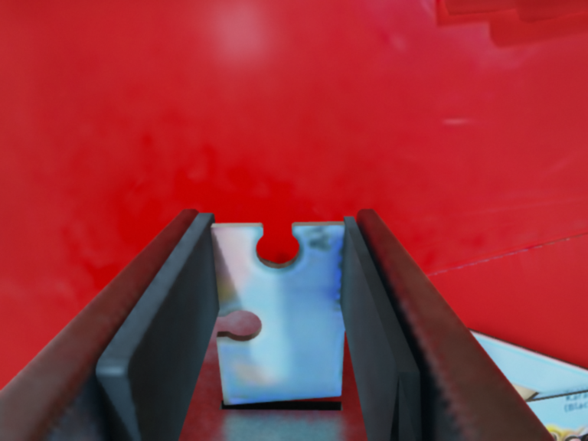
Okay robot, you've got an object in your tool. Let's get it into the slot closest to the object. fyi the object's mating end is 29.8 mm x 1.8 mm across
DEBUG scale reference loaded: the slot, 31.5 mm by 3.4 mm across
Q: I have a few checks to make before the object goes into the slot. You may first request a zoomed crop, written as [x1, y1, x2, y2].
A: [110, 111, 440, 441]
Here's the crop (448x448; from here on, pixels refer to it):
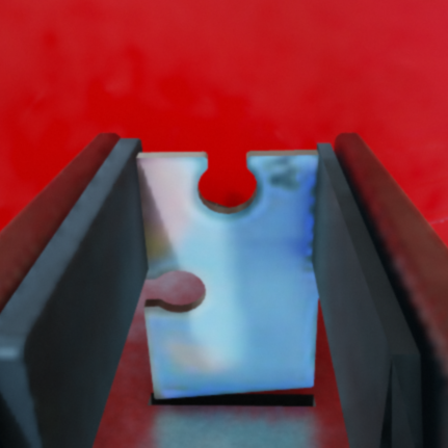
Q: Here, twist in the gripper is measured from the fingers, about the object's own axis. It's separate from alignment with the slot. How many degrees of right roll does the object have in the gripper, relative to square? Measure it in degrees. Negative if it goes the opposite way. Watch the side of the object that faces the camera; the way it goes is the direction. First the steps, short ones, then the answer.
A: Across its leading end, its midline runs from (154, 395) to (309, 388)
Square in the fingers, that would run from (155, 391) to (310, 392)
So it's rolled about 3° right
So: 3
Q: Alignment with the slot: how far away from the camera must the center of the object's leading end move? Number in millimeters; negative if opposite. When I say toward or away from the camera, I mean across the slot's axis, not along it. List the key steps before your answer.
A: Leading end at (232, 391), slot at (232, 399)
Gap along the axis ≈ 2.0 mm
Pushed straight in, it lands at (232, 401)
Its miss has a component of 1.7 px closer to the camera
Scale that way ≈ 3.54 px/mm
Offset = 1.7 / 3.54 = 0.5 mm
So: 0.5
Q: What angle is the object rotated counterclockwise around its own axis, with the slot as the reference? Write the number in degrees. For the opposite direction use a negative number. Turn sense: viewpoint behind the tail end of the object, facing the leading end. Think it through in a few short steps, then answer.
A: Across its leading end, its midline runs from (154, 395) to (309, 388)
Matched to the slot, that would run from (155, 391) to (310, 392)
So it's rolled about 3° counterclockwise
So: 3
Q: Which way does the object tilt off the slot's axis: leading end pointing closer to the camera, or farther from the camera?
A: farther
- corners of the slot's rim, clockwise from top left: (151, 392), (313, 394), (316, 406), (147, 405)
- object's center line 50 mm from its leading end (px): (232, 154)
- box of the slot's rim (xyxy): [147, 392, 316, 406]
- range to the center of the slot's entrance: 10.7 cm
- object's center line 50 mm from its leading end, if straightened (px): (236, 129)
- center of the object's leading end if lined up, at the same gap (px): (232, 390)
